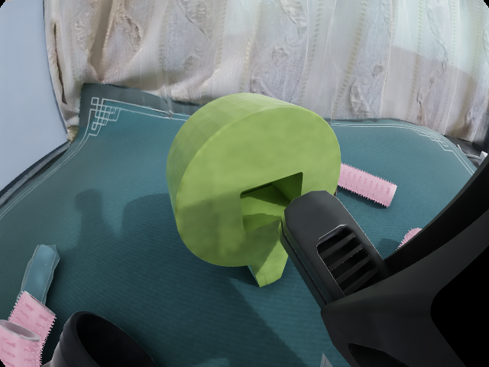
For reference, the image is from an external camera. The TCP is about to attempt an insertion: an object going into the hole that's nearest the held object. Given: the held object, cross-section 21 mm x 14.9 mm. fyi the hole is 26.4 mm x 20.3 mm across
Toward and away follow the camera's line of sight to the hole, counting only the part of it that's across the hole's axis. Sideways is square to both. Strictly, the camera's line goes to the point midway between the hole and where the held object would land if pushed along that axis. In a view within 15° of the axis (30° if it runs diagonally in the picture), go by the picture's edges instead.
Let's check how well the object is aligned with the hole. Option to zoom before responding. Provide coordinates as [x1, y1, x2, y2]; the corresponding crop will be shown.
[190, 130, 400, 340]
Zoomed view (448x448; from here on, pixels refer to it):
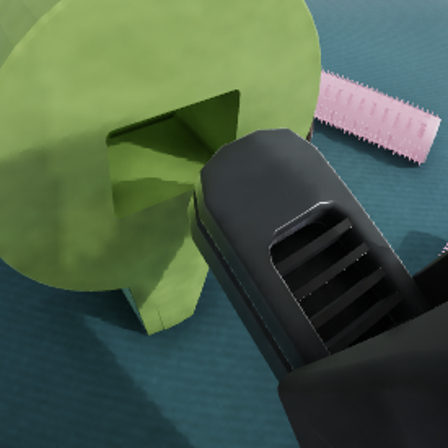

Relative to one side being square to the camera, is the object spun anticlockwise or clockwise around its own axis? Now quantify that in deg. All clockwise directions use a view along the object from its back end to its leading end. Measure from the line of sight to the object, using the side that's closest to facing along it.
clockwise, 28°

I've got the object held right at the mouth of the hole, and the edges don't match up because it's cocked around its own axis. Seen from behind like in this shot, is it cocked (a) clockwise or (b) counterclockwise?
b

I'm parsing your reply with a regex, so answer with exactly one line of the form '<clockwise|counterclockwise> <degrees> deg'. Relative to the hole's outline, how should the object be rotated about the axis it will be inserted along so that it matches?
clockwise 4 deg

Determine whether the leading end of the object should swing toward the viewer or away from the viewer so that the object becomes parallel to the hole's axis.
away

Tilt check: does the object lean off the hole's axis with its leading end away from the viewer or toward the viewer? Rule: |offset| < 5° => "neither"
toward

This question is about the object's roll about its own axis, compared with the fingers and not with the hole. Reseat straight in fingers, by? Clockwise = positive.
+3°

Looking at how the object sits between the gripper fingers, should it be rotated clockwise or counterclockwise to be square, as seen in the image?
Clockwise

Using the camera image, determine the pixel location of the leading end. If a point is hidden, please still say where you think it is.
(229, 161)

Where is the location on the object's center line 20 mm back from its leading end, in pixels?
(298, 261)

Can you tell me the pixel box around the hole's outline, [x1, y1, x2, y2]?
[105, 87, 241, 220]

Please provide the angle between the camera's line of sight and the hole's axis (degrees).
49°

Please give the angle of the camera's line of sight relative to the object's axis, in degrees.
70°

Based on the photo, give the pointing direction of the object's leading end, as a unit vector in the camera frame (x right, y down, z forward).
[-0.43, -0.72, 0.55]

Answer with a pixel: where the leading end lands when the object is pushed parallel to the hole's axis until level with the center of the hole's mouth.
(200, 132)

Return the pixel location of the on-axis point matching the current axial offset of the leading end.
(205, 186)
